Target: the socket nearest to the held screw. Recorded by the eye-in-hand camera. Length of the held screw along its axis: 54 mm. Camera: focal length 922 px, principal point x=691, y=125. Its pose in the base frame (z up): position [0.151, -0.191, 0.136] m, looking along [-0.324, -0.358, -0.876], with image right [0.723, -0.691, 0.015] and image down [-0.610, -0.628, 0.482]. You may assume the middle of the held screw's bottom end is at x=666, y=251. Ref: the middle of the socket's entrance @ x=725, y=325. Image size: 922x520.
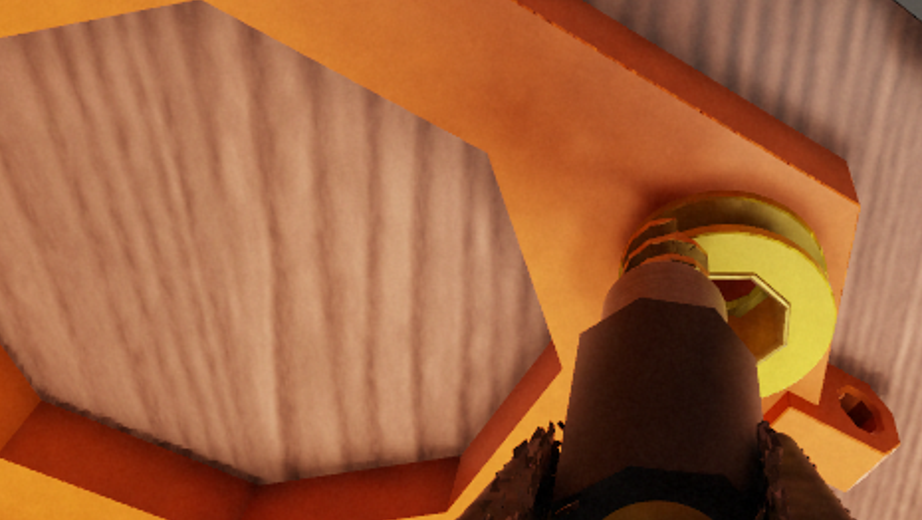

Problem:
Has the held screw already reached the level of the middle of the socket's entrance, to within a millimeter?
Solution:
yes
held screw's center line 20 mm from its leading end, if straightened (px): x=664, y=347
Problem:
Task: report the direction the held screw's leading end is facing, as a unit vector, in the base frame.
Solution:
[-0.07, -0.08, -0.99]
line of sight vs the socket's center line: 41°
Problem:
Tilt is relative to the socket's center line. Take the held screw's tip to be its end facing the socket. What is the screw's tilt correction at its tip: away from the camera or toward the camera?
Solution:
The tip needs 6° toward the camera.
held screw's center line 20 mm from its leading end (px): x=663, y=334
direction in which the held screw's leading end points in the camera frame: [-0.01, -0.39, 0.92]
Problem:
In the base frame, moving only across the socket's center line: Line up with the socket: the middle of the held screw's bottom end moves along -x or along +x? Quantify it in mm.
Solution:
4 mm -x
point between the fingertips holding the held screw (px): x=660, y=484
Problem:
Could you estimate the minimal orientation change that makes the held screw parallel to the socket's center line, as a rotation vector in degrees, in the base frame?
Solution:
[4, -4, 0]
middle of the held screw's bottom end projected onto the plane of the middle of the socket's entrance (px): x=666, y=248
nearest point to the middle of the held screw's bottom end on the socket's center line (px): x=725, y=328
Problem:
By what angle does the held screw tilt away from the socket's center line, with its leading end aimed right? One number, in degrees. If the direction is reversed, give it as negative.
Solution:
0
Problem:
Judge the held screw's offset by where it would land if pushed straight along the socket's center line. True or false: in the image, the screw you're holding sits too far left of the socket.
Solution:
True
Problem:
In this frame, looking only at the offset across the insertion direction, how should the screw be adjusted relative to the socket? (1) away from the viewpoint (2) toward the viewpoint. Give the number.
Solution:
1
